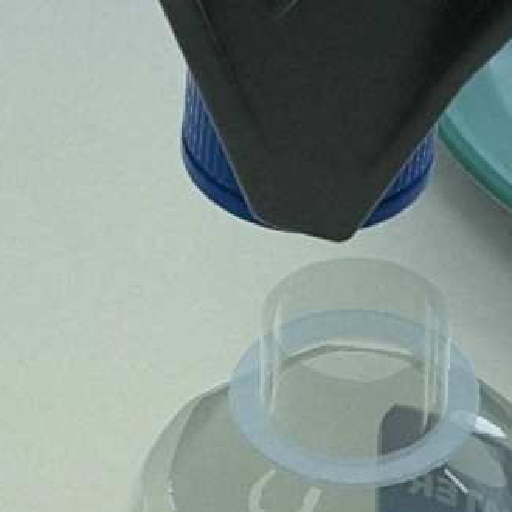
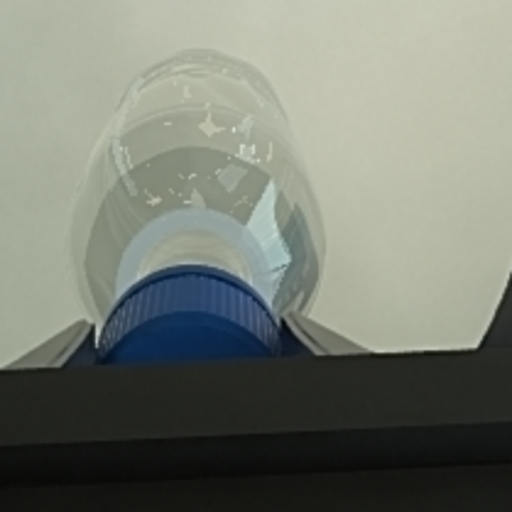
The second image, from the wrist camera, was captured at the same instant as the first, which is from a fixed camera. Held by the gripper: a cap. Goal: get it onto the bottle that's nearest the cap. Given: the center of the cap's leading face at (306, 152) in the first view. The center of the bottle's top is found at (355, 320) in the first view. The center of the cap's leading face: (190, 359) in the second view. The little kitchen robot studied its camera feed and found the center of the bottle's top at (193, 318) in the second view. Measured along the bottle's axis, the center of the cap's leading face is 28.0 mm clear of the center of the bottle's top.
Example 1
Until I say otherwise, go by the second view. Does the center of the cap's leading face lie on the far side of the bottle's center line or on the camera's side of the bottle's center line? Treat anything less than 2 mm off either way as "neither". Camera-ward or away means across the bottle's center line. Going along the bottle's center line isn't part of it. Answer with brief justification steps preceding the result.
The second view: leading end at (190, 359), bottle at (193, 318)
The first view: leading end at (306, 152), bottle at (355, 320)
Let g be the gap along the axis, d the offset away from the second view's camera, and s the offset to the right in the second view
s ≈ -0.2 mm
In the second view it looks 5.6 mm out along the axis: 0.4 g + 0.91 d = 5.6
In the first view it looks 19.9 mm out along the axis: 0.73 g + 0.09 d + 0.68 s = 19.9
Solving: g = 28.2 mm, d = -6.2 mm
Final answer: Camera's side

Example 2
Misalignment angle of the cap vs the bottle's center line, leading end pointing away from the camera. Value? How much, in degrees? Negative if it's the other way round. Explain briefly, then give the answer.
Leading end at (190, 359)
10 mm back along its center line: (189, 398)
If it were straight, that would be at (189, 393)
The difference has a component of 4.9 px away from the camera
At about 7.13 px/mm, that's 4.9 / 7.13 = 0.7 mm
Its back end leans asin(0.7 / 10) = 4° that way, so its leading end points towards the camera
Final answer: -4
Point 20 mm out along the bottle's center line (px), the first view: (357, 199)
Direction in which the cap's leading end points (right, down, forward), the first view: [-0.04, 0.72, 0.69]
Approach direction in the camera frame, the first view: [0.02, 0.72, 0.70]
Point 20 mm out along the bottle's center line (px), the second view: (191, 373)
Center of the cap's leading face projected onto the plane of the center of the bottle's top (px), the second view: (193, 284)
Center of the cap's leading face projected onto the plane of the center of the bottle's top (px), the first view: (306, 325)
